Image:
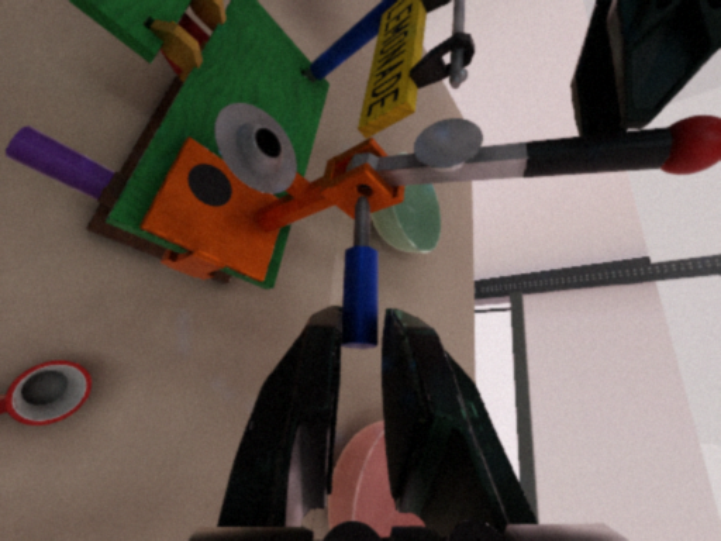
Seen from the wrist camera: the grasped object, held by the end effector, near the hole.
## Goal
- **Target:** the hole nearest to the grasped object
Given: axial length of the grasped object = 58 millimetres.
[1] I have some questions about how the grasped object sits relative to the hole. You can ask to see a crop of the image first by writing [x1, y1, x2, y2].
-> [280, 140, 430, 290]
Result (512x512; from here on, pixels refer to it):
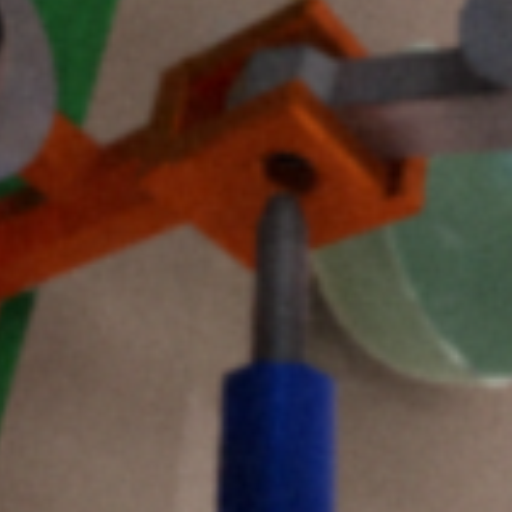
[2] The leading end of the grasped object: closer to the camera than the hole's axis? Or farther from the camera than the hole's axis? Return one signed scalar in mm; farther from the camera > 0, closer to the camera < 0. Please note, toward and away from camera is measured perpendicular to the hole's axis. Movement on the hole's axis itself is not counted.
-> -1.9
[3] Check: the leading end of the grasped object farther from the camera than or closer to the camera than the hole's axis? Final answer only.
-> Closer
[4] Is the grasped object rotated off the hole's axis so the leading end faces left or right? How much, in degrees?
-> Left, 8°
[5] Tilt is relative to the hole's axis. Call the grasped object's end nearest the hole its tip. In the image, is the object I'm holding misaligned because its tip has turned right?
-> No
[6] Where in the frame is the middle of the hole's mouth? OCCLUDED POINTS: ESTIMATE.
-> (287, 174)
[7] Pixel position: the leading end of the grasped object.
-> (282, 199)
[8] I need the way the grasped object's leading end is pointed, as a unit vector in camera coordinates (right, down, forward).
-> [0.02, -0.92, 0.38]
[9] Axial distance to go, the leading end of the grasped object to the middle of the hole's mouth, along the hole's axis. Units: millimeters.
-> 5.2 mm
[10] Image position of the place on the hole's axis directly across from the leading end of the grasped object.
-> (280, 209)
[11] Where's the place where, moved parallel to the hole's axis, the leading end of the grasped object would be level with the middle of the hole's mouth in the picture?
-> (289, 164)
